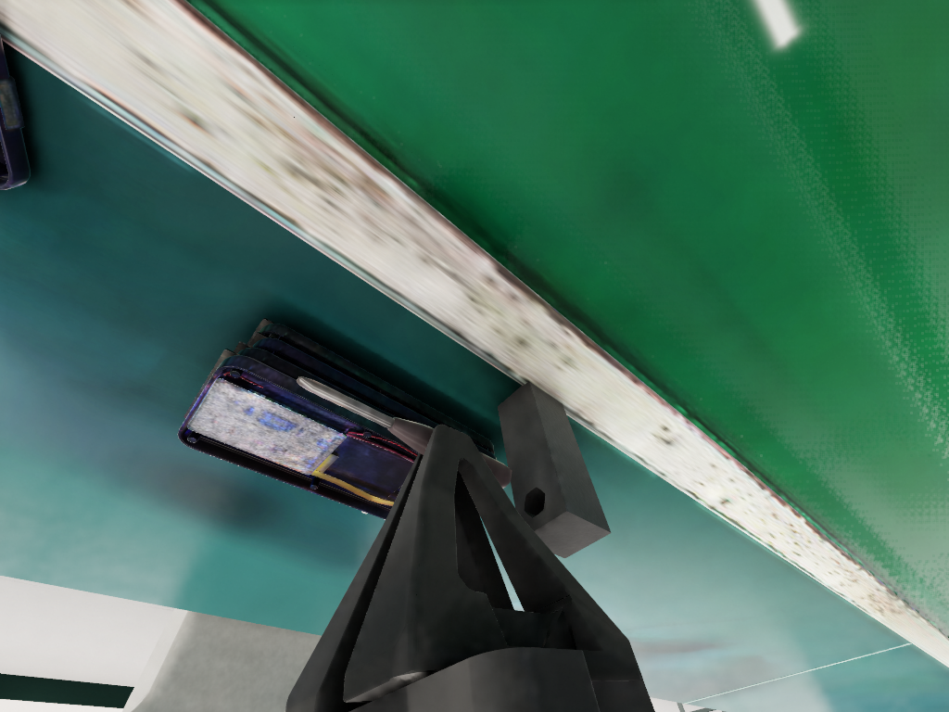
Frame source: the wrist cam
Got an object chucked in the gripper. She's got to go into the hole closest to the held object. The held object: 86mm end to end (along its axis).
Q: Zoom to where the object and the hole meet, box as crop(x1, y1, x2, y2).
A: crop(470, 440, 570, 540)
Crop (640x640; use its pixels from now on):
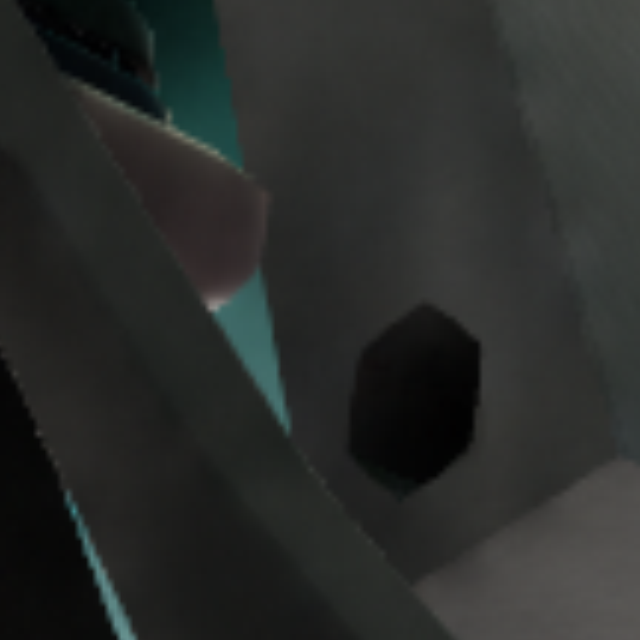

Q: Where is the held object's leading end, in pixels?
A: [230, 245]

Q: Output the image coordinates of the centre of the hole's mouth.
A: [413, 398]

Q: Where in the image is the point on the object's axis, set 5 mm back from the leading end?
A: [171, 217]

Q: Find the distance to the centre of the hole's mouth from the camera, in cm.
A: 16.1 cm

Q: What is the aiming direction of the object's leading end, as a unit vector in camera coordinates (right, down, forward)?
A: [0.76, 0.49, 0.43]

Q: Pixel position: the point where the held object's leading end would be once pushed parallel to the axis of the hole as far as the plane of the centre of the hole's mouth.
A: [369, 315]

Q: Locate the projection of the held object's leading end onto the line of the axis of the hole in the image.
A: [270, 328]

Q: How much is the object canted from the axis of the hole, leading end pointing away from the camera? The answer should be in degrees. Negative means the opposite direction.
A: -0.7

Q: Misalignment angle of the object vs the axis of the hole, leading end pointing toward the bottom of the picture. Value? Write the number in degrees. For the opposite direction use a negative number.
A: -0.7

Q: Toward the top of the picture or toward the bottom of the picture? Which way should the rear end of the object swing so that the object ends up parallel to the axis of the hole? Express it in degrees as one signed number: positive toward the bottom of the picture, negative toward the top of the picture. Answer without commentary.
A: -0.7

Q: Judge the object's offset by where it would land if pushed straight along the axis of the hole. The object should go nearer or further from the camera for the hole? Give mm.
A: Nearer, 6.4 mm.
